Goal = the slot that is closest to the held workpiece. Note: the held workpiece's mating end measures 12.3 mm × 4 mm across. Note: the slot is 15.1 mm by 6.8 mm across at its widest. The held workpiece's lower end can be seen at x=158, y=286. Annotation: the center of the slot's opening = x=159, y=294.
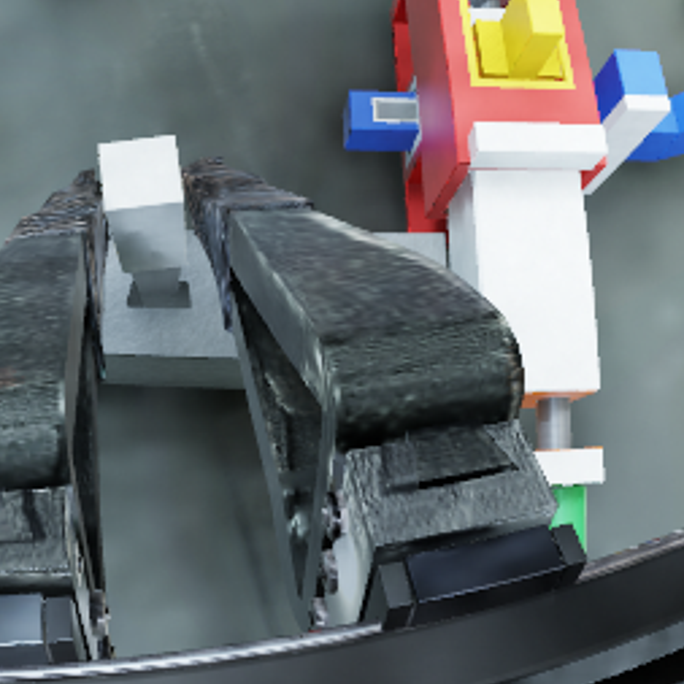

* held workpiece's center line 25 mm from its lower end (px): x=153, y=252
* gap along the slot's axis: 0 mm
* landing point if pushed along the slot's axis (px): x=158, y=286
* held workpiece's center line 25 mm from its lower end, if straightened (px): x=150, y=253

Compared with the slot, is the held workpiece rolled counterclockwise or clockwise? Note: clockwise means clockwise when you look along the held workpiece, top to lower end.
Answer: counterclockwise

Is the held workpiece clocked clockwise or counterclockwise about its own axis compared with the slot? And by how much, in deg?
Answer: 10 degrees counterclockwise

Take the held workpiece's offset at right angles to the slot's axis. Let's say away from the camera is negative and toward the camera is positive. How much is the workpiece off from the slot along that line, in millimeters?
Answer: -2 mm

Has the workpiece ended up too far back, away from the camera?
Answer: Yes

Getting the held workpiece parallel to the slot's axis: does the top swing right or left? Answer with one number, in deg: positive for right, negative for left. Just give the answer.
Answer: -1

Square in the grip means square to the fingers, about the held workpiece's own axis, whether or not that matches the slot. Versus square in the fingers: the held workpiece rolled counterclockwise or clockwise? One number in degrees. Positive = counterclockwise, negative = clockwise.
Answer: 0
